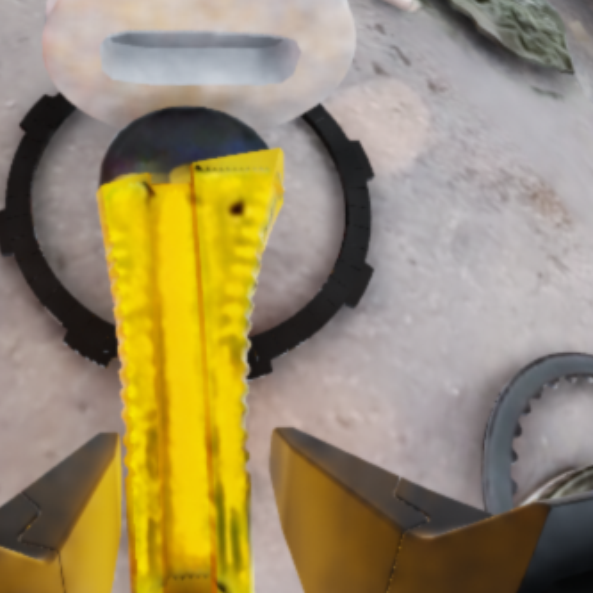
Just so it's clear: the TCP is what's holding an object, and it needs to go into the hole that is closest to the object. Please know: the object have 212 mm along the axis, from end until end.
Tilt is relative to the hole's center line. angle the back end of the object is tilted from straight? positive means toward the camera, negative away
+4°
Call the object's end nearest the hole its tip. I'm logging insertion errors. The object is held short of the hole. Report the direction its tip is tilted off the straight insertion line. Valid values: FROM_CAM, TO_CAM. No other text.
FROM_CAM
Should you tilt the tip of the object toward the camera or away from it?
toward
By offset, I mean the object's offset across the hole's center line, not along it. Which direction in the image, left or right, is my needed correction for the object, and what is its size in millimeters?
Right, 4.5 mm
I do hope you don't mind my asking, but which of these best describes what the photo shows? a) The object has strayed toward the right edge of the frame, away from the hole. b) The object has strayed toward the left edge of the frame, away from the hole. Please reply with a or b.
b
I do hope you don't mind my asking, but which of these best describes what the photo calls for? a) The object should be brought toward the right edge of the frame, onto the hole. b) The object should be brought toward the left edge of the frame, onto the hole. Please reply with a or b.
a
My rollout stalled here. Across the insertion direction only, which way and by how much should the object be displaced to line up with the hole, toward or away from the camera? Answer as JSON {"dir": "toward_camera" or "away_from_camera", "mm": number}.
{"dir": "toward_camera", "mm": 20.5}
